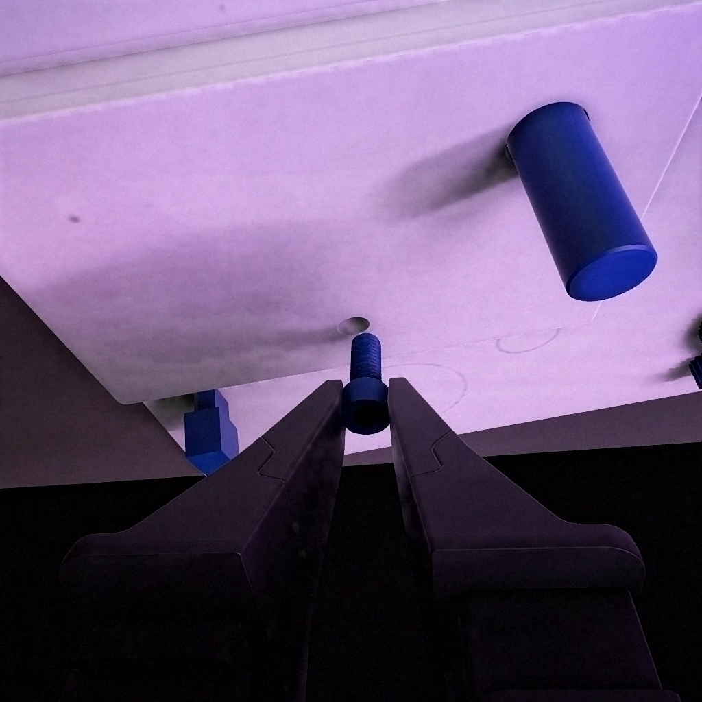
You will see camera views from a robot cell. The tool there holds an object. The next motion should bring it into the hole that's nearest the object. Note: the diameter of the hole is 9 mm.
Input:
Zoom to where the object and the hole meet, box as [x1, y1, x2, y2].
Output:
[300, 300, 510, 510]
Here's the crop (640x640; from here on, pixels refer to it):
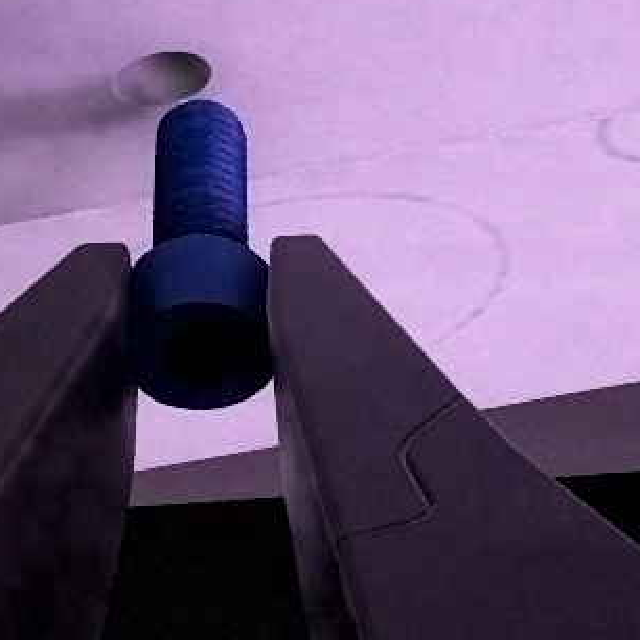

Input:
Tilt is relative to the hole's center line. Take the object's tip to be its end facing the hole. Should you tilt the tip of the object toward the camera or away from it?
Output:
toward

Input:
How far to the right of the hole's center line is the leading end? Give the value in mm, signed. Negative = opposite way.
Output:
3

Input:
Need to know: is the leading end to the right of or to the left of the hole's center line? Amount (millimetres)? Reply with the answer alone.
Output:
Right, 3 mm

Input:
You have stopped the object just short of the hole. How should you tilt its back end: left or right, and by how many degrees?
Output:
Right, 7°

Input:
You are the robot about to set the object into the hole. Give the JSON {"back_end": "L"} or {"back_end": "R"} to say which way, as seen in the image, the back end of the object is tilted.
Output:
{"back_end": "L"}

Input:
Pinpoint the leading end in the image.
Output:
[201, 134]

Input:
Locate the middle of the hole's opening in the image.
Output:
[162, 80]

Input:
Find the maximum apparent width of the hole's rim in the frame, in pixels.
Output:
98 px

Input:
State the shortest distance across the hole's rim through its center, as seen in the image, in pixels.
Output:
51 px

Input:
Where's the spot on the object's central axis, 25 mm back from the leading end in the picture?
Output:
[203, 332]

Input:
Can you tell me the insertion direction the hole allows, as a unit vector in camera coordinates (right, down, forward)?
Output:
[-0.16, -0.85, 0.50]

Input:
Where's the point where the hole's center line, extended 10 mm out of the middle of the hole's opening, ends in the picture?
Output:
[180, 173]

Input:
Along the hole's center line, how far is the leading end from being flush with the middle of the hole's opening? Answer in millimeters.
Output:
6 mm

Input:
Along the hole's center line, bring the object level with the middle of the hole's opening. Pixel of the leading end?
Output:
[189, 75]
